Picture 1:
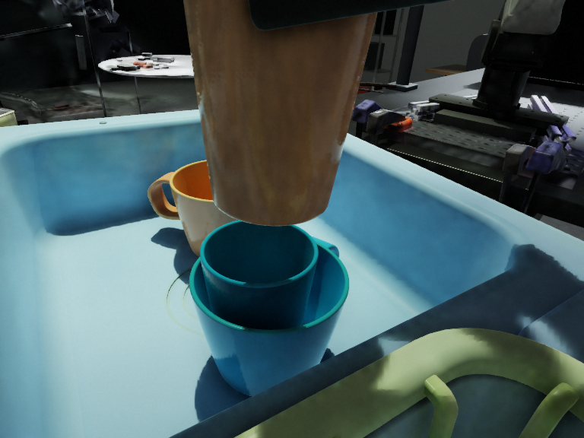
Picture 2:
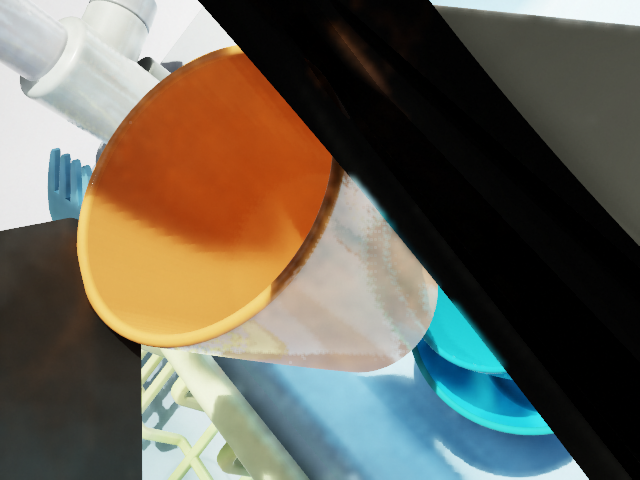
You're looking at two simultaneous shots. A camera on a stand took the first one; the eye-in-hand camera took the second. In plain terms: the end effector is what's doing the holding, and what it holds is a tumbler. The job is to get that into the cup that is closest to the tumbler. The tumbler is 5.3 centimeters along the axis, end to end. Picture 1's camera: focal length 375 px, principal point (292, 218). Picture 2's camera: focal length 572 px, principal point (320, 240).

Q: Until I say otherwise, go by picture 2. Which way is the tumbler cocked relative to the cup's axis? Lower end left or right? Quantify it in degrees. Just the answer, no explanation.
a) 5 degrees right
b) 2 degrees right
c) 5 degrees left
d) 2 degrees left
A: d
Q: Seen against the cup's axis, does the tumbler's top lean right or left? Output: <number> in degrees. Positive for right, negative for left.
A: 2
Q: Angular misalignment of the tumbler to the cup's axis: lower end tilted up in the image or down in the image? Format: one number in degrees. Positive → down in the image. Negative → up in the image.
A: -1
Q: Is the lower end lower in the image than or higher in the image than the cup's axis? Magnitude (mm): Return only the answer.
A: lower, 8.6 mm
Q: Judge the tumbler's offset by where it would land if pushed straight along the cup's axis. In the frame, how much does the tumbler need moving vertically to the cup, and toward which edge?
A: 8.6 mm, toward the top edge
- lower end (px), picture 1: (270, 199)
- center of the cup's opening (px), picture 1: (259, 247)
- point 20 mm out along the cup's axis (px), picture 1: (260, 195)
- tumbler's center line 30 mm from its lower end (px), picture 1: (277, 80)
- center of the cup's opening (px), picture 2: (490, 282)
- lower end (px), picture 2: (365, 296)
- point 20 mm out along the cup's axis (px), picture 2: (464, 253)
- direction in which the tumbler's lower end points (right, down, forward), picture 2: [0.47, 0.35, 0.81]
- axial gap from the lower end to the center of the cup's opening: 28.9 mm
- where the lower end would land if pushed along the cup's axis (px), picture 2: (418, 329)
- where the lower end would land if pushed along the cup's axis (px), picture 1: (268, 284)
